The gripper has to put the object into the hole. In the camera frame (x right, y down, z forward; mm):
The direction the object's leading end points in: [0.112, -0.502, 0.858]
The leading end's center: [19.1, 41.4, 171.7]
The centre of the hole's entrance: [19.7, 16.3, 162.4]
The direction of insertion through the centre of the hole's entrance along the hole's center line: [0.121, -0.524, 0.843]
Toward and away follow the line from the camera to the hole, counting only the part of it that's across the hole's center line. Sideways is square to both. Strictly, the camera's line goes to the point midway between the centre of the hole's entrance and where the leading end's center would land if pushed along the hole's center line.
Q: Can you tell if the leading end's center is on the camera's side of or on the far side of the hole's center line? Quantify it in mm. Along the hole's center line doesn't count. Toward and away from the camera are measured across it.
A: Far side, 26 mm
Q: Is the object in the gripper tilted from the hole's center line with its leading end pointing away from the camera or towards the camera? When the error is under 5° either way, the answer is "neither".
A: neither
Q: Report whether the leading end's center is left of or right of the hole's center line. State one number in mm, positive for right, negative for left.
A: -1
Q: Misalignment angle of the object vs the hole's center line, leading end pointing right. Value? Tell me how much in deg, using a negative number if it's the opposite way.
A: -1
